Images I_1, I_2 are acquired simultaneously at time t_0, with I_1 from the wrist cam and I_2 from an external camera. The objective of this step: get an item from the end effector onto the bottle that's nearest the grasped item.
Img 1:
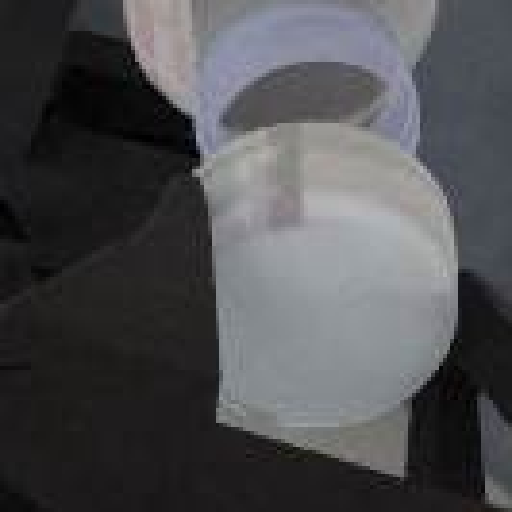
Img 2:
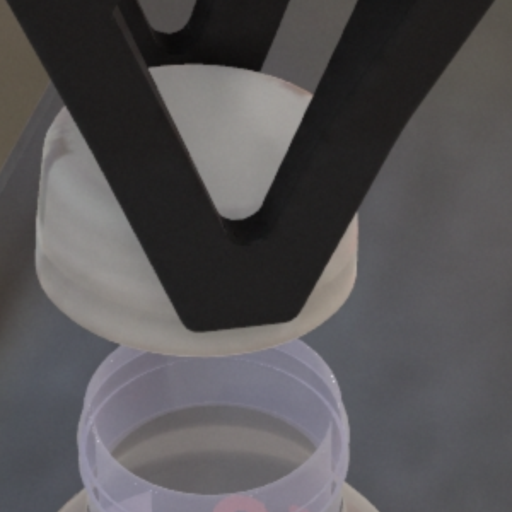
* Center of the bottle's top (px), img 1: (312,145)
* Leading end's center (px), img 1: (310,241)
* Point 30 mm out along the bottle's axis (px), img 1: (340,275)
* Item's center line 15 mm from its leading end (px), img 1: (312,303)
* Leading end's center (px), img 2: (196,269)
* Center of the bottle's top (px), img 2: (212,404)
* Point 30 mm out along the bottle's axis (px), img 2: (208,241)
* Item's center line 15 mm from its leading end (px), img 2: (199,172)
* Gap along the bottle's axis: 2.23 cm
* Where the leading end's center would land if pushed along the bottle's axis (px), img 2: (199,390)
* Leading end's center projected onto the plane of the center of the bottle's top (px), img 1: (292,146)
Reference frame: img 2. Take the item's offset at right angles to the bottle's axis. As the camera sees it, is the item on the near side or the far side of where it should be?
the far side
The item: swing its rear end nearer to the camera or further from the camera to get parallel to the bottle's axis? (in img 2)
Nearer
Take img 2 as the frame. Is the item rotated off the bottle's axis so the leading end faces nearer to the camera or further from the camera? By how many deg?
10° nearer
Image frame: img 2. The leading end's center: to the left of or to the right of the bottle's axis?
Left
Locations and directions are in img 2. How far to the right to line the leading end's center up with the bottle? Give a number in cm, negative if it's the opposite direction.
0.17
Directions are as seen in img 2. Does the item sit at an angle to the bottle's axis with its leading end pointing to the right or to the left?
Left
